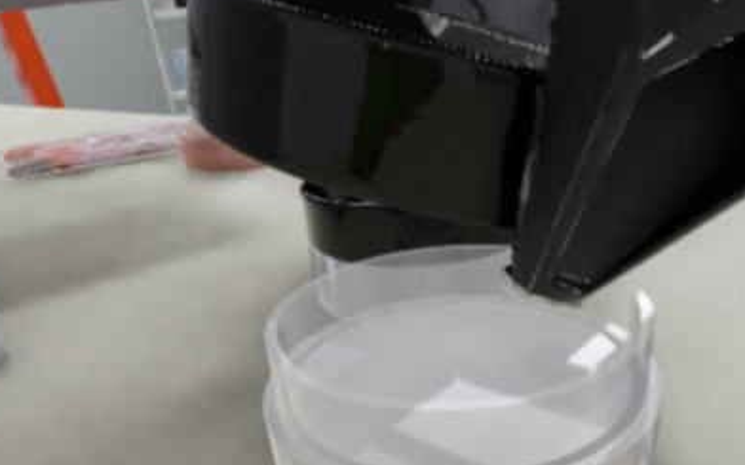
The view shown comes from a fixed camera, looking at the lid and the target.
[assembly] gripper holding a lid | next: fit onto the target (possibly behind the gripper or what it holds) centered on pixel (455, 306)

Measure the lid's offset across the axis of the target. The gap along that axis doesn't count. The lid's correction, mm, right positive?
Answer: 1 mm

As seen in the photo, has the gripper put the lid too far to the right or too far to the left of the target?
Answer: It has put it too far to the left.

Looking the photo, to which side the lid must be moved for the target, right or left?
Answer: Right

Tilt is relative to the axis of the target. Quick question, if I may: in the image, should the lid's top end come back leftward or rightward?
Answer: It should come back 15° leftward.

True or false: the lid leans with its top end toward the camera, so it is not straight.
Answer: True

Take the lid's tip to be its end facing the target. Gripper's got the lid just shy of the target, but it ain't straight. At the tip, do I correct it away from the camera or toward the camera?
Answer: Toward

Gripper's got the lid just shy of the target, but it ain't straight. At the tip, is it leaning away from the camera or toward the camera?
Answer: Away
